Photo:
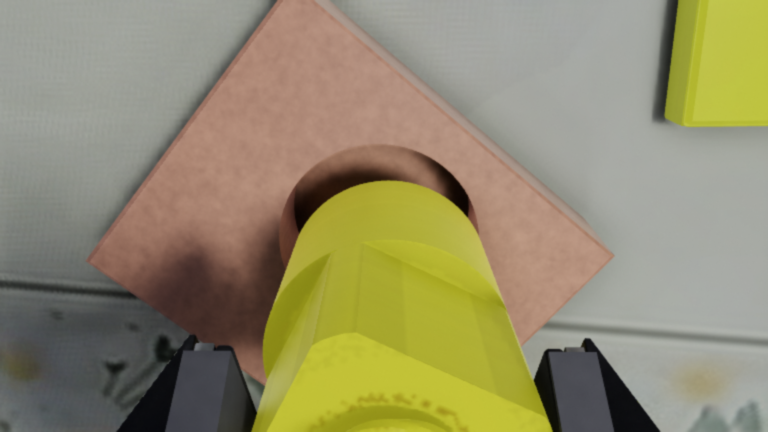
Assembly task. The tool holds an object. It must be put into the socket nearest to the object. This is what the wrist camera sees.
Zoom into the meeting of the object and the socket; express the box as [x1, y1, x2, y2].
[220, 32, 620, 432]
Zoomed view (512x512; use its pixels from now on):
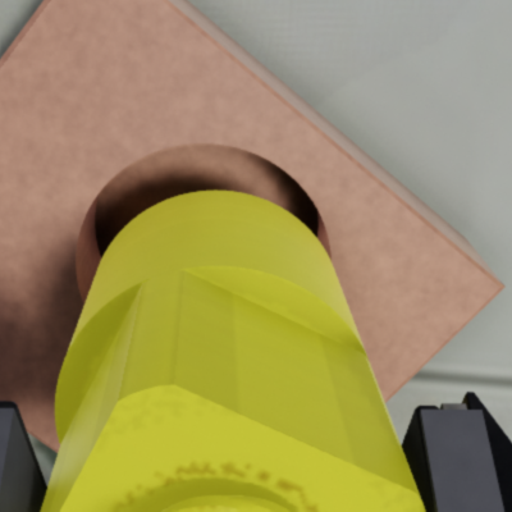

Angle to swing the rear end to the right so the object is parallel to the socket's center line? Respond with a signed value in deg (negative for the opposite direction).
-0.9

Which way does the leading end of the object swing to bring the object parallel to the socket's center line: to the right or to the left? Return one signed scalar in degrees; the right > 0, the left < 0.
+0.9

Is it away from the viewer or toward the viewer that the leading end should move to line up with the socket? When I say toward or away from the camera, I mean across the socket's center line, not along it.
Toward

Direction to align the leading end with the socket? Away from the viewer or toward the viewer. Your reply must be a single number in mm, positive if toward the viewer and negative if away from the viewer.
+6.0

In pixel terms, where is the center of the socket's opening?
(203, 268)

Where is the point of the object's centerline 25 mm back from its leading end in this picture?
(216, 381)

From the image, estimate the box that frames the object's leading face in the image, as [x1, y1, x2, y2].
[92, 190, 339, 417]

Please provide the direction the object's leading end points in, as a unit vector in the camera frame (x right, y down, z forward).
[0.00, -0.32, 0.95]

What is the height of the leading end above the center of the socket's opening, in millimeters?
2.8

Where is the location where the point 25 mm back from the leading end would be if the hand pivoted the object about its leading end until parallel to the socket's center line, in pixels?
(213, 382)

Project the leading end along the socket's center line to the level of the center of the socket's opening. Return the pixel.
(215, 302)
